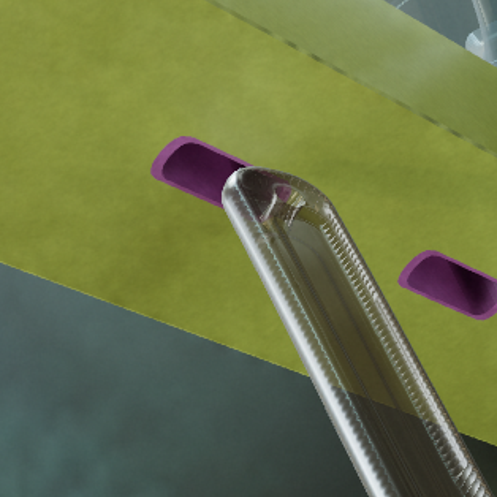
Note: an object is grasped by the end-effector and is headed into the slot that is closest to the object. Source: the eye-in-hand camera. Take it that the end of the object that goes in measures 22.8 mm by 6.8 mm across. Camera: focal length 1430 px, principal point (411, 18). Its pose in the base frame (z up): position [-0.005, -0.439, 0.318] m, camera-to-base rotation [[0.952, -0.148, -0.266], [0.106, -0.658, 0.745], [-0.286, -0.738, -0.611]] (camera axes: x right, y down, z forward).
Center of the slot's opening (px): (223, 180)
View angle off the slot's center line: 41°
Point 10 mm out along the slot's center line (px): (234, 213)
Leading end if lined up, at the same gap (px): (228, 194)
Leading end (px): (264, 178)
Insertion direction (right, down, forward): [-0.32, -0.53, 0.79]
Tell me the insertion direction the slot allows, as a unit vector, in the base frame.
[-0.43, 0.90, 0.00]
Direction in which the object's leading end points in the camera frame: [-0.38, -0.49, 0.78]
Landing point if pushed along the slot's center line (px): (258, 164)
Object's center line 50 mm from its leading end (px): (355, 353)
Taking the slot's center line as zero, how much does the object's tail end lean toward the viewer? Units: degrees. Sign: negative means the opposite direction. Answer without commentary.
1
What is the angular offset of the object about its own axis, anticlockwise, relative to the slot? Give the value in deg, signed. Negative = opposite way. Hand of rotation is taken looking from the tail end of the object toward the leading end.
12
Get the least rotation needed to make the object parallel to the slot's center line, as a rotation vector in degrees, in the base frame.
[0, 0, -4]
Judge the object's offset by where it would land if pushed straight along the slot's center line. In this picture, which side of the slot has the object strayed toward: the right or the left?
It has strayed toward the right.
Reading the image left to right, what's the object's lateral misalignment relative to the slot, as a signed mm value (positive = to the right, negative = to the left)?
+7.5 mm
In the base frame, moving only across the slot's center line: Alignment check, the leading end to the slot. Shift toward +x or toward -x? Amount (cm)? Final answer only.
-x, 0.68 cm
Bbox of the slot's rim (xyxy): [154, 137, 288, 220]
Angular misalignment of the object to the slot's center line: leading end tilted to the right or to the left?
Left
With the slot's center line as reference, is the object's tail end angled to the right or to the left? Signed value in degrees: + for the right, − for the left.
4
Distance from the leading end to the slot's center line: 0.75 cm
